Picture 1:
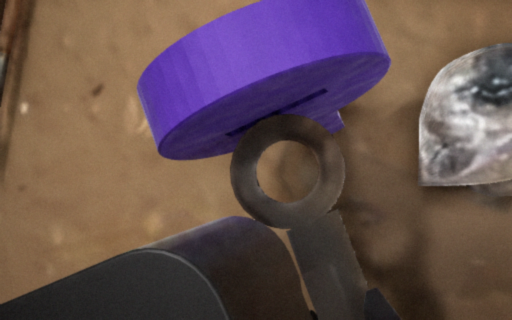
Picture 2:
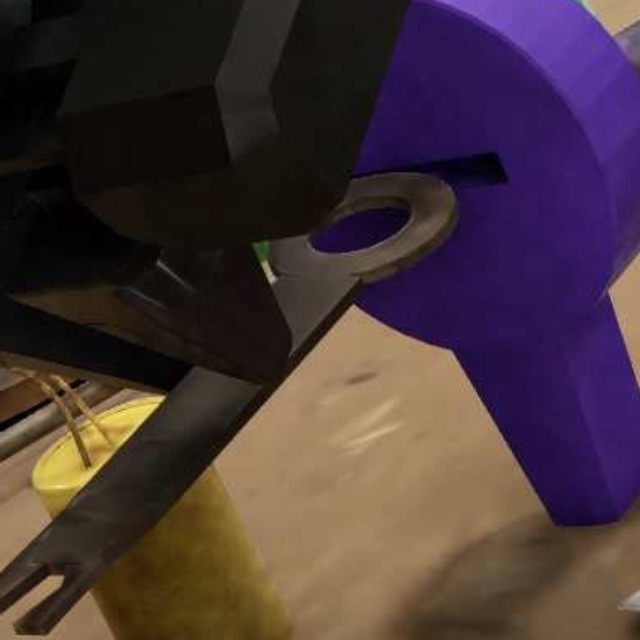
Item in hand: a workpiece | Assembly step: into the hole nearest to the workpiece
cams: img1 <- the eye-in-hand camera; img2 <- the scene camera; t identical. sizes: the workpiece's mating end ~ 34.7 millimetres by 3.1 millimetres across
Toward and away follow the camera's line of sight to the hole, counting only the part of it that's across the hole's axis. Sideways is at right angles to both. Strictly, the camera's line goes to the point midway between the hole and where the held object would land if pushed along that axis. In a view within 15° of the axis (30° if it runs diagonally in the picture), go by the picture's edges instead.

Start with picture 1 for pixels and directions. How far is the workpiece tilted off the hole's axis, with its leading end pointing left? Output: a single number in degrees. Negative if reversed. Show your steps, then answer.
Leading end at (266, 118)
50 mm back along its center line: (319, 255)
If it were straight, that would be at (319, 255)
The difference has a component of 0.9 px left
At about 2.99 px/mm, that's 0.9 / 2.99 = 0.3 mm
Its tail end leans asin(0.3 / 50) = 0° that way
=> 0
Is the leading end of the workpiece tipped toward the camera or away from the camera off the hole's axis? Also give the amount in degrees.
Toward, 2°
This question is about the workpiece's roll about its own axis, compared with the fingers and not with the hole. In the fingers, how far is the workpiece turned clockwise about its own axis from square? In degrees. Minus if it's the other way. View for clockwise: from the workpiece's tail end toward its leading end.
+10
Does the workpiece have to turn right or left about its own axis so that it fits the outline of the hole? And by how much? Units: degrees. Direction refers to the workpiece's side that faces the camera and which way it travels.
Left, 9°
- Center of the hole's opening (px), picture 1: (275, 113)
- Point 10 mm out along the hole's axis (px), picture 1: (286, 139)
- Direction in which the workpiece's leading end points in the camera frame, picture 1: [-0.35, -0.93, 0.14]
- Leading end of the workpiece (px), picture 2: (409, 178)
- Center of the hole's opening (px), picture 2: (426, 179)
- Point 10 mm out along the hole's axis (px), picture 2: (402, 204)
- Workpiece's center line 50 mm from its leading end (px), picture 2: (283, 315)
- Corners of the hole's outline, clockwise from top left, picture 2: (345, 175), (496, 151), (509, 182), (359, 205)
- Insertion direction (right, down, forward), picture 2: [0.47, -0.52, 0.71]
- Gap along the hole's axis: 0.6 mm
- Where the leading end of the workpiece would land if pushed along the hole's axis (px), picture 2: (410, 176)
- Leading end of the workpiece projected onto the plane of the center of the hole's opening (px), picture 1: (265, 117)
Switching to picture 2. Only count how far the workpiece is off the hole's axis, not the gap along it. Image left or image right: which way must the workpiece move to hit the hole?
Image right
